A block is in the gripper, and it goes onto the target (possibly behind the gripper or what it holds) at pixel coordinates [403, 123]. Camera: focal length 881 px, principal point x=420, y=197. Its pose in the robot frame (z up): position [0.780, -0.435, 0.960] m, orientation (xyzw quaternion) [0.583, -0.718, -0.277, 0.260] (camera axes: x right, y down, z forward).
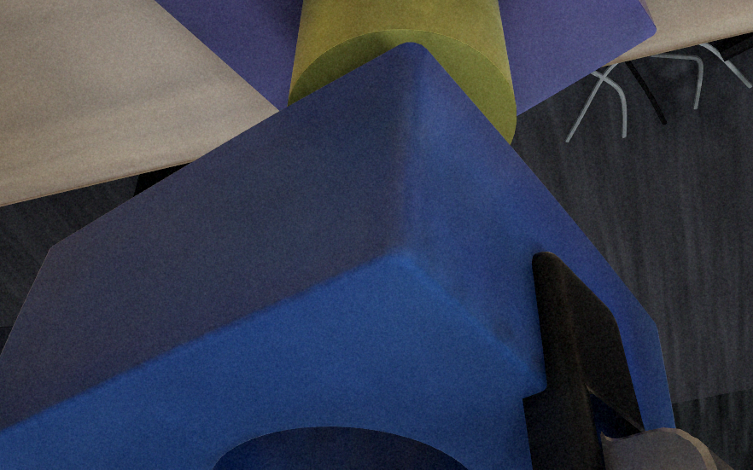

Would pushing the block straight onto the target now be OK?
Not yet. Swing the block's tail end 5 deg right, pivoting on its leading end. Move the block 7.2 mm right and 22.2 mm toward the camera. Then push it straight on.

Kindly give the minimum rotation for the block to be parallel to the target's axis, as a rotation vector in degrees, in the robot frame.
[4, -1, 0]

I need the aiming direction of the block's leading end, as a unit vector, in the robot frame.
[-0.02, -0.08, -1.00]

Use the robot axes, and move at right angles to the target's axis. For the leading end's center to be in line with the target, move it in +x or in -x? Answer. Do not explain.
+x
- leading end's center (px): x=365, y=290
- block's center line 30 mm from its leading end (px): x=349, y=449
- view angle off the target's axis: 40 deg
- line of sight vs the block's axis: 51 deg
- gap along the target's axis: 17.4 mm
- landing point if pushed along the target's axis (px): x=364, y=217
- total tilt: 5 deg
